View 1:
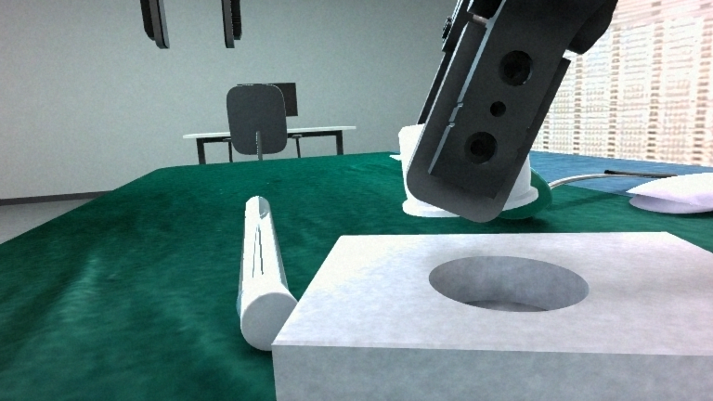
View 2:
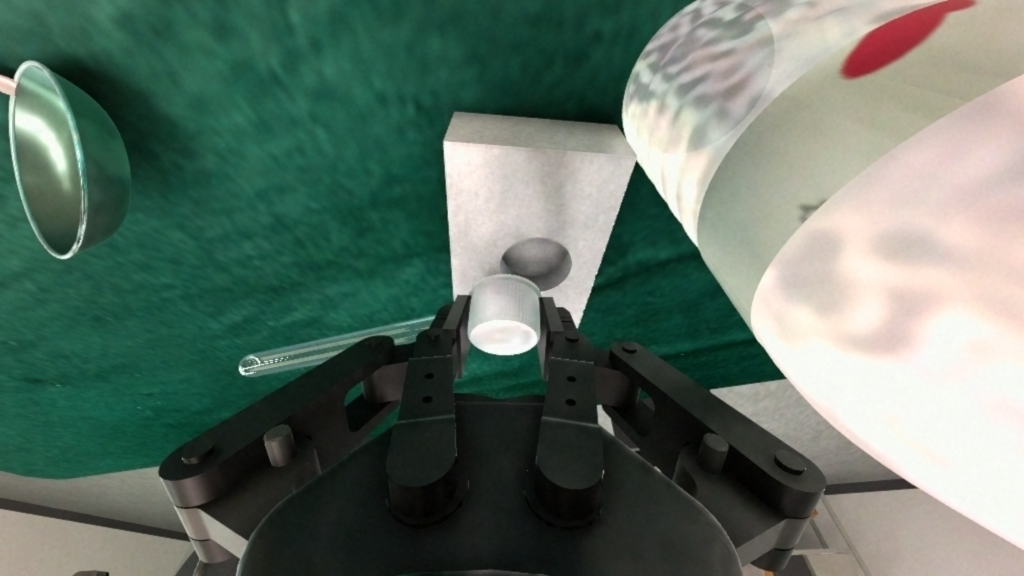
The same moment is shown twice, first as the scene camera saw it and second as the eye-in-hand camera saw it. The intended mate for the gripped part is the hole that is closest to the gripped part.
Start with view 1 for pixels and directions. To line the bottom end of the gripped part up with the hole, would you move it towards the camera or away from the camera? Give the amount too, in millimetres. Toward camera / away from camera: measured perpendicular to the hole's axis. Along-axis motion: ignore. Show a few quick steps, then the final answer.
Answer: View 1: leading end at (468, 201), hole at (504, 279)
View 2: leading end at (505, 298), hole at (535, 266)
Let g be the gap along the axis, d the offset away from view 1's camera, and s the offset to the right in view 1
s ≈ -8.9 mm
In view 1 it looks 19.7 mm out along the axis: 0.94 g + 0.35 d + 0.02 s = 19.7
In view 2 it looks -15.6 mm across the axis (right is positive): -0.94 d + 0.34 s = -15.6
Solving: g = 16.2 mm, d = 13.4 mm
=> Towards, 13.4 mm
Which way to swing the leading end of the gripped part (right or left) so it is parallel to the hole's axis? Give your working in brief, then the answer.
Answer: Leading end at (468, 201)
10 mm back along its center line: (463, 164)
If it were straight, that would be at (467, 164)
The difference has a component of 4.1 px left
At about 3.92 px/mm, that's 4.1 / 3.92 = 1.0 mm
Its tail end leans asin(1.0 / 10) = 6° that way, so its leading end points right
=> Left
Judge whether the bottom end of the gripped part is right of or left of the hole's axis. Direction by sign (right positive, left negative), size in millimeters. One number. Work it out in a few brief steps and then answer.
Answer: Leading end at (468, 201), hole at (504, 279)
Gap along the axis ≈ 16.2 mm
Pushed straight in, it lands at (468, 259)
Its miss has a component of 36.3 px left
Scale that way ≈ 4.07 px/mm
Offset = 36.3 / 4.07 = 8.9 mm
=> -8.9
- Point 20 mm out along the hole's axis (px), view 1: (505, 196)
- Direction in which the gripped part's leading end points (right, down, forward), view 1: [0.15, 0.98, 0.15]
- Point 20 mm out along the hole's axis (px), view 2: (538, 295)
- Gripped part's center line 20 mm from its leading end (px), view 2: (503, 334)
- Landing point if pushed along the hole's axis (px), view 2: (505, 275)
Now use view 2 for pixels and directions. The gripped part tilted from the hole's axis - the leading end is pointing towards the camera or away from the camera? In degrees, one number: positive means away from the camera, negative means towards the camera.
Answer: -6
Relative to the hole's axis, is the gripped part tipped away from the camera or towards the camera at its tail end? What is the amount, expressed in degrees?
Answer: Away, 6 degrees
